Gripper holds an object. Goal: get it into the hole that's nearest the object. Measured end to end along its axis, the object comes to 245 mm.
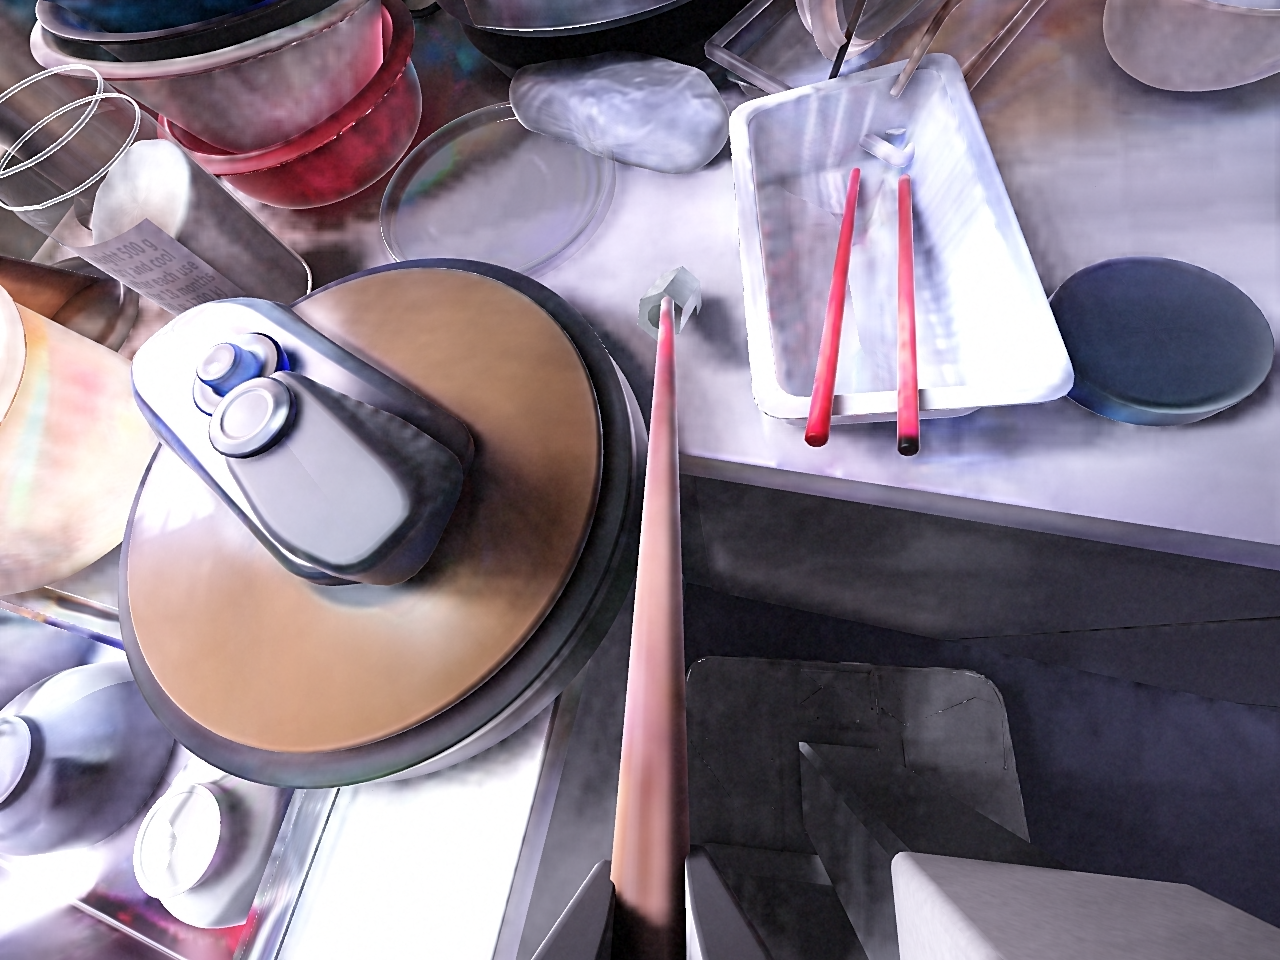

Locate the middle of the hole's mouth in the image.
(659, 317)
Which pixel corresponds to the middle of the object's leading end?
(667, 302)
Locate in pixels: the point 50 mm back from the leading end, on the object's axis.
(666, 342)
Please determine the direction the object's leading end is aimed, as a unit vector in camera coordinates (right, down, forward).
[0.05, -0.62, 0.78]
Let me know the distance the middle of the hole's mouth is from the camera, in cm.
25.9 cm
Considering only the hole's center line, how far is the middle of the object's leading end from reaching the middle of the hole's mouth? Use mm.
2.2 mm
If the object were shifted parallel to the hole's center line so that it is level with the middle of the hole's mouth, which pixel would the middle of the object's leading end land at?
(668, 300)
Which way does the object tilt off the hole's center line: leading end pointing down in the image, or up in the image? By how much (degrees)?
up, 1 degree
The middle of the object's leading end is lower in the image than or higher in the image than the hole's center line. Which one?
higher
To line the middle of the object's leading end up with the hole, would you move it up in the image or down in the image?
down
